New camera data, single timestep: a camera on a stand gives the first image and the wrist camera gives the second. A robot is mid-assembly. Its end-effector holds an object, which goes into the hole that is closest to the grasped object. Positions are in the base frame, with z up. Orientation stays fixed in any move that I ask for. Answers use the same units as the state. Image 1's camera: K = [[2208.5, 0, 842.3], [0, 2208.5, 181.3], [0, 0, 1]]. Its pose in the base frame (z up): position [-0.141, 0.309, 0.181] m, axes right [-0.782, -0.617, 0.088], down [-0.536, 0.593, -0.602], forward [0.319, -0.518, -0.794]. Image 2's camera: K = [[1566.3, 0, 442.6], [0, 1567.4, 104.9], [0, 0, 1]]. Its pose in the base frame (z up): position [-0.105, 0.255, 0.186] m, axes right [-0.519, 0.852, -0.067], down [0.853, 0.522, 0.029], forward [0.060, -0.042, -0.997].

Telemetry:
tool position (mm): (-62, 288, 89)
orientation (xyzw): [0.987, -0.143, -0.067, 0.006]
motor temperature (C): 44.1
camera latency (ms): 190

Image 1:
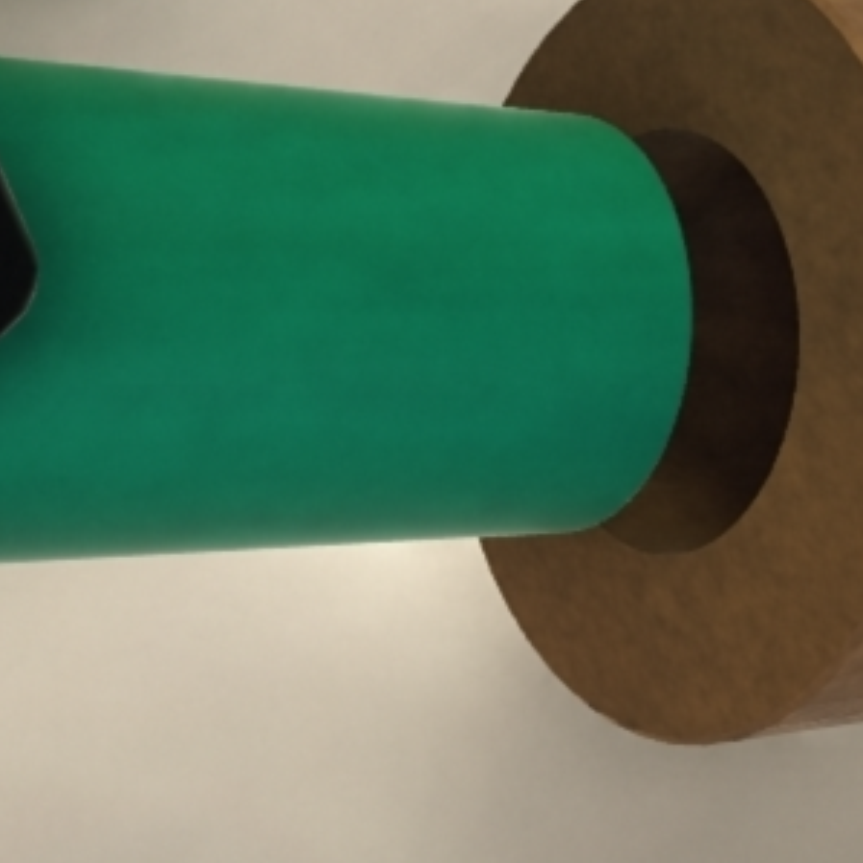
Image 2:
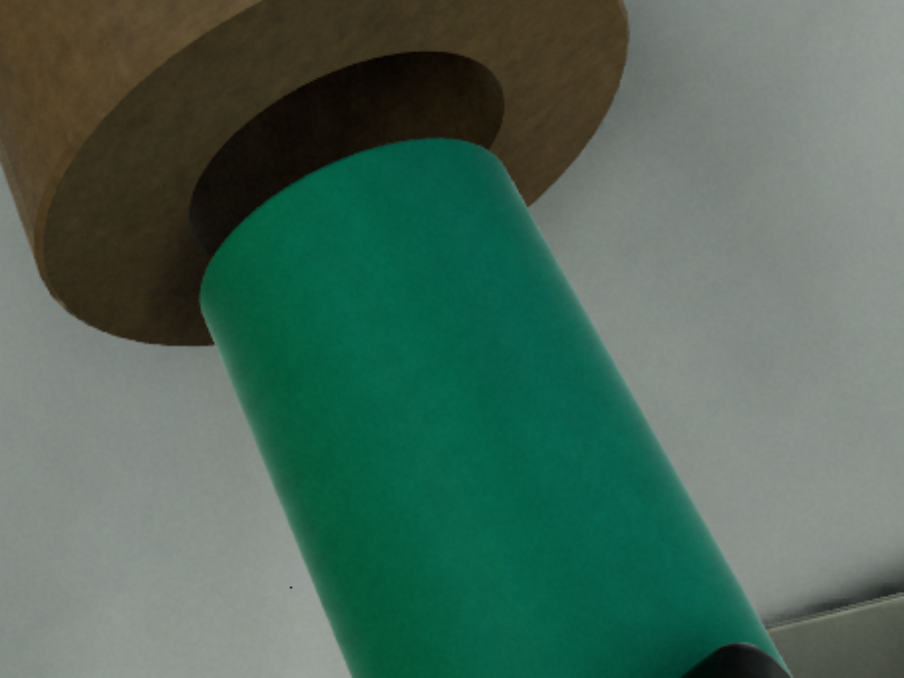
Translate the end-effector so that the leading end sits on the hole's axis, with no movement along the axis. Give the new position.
(-65, 289, 90)
